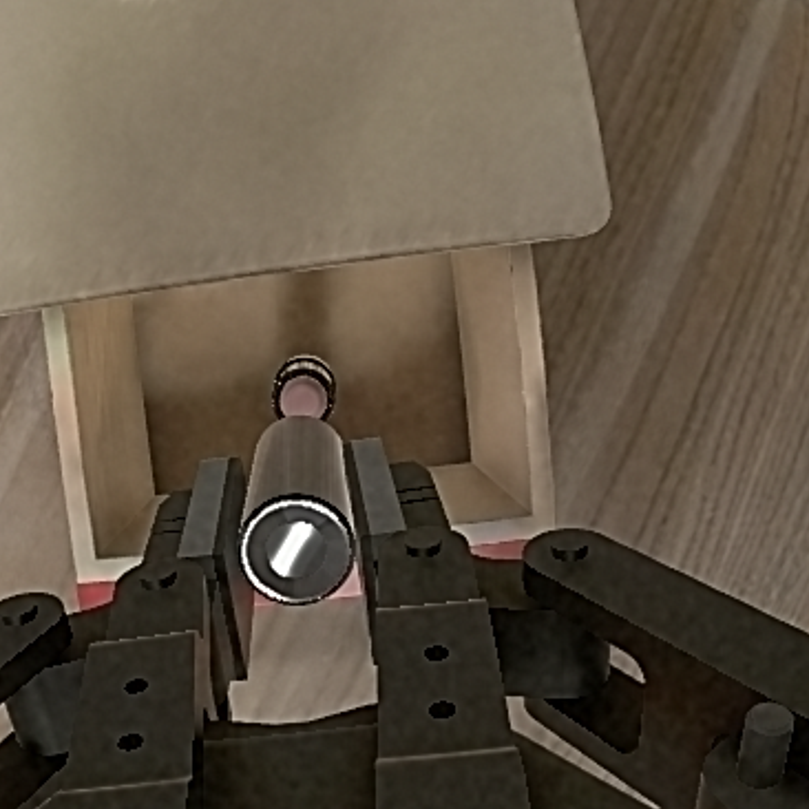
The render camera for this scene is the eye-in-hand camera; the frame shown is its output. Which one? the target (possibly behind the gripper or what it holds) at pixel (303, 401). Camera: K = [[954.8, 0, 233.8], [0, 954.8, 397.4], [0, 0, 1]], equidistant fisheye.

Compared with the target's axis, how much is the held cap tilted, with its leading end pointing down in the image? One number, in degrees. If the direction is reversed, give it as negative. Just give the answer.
-7

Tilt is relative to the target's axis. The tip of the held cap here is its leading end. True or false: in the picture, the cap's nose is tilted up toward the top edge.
True

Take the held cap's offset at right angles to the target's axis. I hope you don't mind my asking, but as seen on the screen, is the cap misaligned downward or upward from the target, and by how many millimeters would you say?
Downward, 9.5 mm

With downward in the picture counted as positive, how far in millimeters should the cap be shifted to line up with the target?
-9.5 mm

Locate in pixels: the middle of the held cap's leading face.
x=300, y=458

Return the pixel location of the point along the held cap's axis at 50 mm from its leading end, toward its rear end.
x=297, y=538

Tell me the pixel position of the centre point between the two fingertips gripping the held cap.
x=298, y=516

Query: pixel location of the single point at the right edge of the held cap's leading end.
x=344, y=458

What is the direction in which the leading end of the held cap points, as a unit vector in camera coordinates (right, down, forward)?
[0.07, -0.19, 0.98]

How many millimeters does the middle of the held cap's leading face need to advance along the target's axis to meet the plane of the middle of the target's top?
Hard to tell when looking along the axis: about 29 to 53 mm. A look from the side would settle it.

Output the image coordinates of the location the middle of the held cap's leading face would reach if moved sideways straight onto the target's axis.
x=300, y=413

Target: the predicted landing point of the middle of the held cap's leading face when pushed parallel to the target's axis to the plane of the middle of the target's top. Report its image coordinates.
x=302, y=440
